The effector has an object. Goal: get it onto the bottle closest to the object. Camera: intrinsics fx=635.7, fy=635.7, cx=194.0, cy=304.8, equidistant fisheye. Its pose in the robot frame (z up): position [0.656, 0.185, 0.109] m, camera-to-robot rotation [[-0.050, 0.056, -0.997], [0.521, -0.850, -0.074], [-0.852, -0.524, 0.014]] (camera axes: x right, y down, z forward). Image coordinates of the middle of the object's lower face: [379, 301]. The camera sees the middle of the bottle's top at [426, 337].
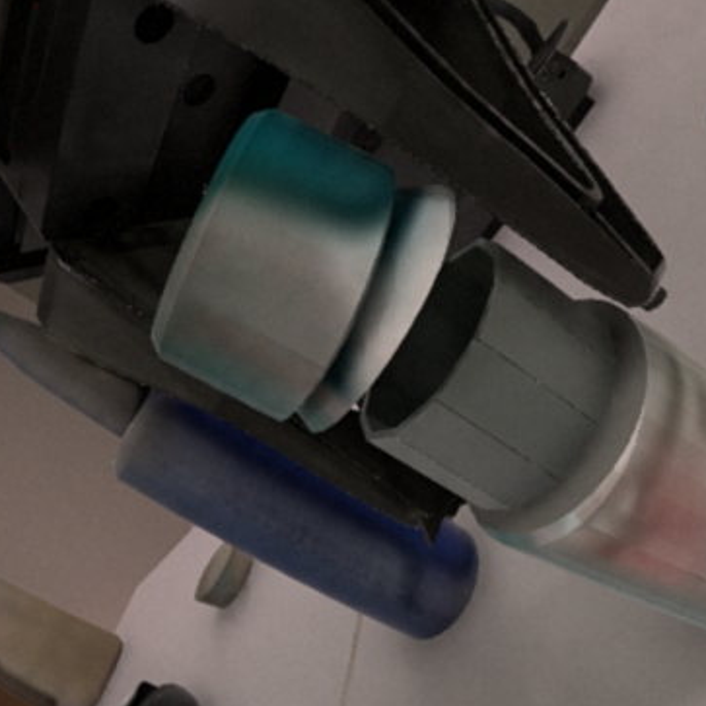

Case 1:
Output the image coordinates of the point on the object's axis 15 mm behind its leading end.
[279, 243]
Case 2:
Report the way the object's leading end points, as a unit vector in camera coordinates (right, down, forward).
[0.86, 0.50, -0.07]
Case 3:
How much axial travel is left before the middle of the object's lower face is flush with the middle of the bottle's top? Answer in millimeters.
8 mm
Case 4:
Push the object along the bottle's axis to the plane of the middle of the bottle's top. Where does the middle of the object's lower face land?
[427, 333]
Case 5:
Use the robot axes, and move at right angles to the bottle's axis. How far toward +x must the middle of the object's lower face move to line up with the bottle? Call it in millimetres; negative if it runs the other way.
1
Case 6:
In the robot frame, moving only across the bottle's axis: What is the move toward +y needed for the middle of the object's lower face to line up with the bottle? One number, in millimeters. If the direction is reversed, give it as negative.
-1
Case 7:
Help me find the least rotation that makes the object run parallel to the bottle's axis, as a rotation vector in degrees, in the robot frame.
[-2, 3, 0]
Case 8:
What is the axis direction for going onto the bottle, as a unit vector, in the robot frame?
[0.00, 0.00, -1.00]
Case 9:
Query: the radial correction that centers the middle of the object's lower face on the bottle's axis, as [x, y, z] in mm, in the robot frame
[0.6, -0.5, 0.0]
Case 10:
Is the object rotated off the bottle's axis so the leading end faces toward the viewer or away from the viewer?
Toward
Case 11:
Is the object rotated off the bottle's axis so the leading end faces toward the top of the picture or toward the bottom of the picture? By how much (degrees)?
2.0 deg up
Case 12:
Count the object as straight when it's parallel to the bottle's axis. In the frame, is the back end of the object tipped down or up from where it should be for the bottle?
down
